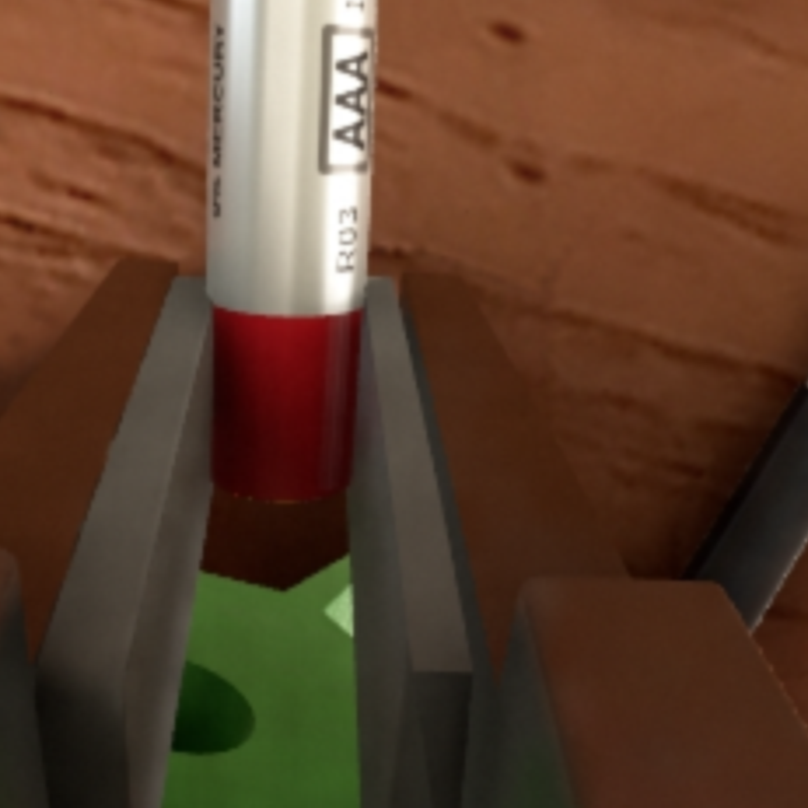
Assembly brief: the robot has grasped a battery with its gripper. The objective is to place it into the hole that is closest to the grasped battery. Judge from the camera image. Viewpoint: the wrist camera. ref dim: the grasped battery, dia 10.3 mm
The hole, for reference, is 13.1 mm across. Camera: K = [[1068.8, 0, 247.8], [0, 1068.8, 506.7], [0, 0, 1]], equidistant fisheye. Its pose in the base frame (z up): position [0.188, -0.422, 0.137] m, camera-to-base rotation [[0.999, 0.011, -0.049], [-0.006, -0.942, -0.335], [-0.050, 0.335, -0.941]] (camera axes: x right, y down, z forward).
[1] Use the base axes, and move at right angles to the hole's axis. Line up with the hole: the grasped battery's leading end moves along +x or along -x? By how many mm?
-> -x, 3 mm
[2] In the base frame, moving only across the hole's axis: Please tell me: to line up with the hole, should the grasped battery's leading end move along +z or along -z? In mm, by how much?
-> +z, 2 mm
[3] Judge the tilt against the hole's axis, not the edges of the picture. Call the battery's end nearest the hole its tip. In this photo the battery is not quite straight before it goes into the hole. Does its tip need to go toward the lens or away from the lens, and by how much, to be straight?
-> Toward the lens, 4.8°
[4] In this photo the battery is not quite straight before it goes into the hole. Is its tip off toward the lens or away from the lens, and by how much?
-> Away from the lens, 4.8°
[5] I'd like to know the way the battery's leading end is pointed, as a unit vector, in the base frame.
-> [-0.03, -1.00, -0.06]
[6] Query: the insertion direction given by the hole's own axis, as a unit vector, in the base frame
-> [-0.30, -0.95, 0.00]
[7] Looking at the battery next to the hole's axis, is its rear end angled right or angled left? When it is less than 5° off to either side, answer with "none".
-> Left
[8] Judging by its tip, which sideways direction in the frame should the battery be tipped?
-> Left
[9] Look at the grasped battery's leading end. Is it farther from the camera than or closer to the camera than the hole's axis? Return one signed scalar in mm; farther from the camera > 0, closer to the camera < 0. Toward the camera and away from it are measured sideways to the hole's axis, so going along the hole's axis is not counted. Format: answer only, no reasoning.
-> 3
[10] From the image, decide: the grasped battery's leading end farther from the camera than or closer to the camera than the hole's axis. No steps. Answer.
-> Farther
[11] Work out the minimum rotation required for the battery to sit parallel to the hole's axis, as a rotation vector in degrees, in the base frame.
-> [-4, 1, -16]
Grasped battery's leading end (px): x=279, y=490
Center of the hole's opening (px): x=169, y=699
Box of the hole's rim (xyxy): [81, 650, 255, 754]
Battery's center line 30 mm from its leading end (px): x=292, y=40
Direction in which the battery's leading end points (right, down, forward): [-0.02, 0.92, 0.40]
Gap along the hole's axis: 17 mm
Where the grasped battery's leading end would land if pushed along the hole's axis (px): x=210, y=694
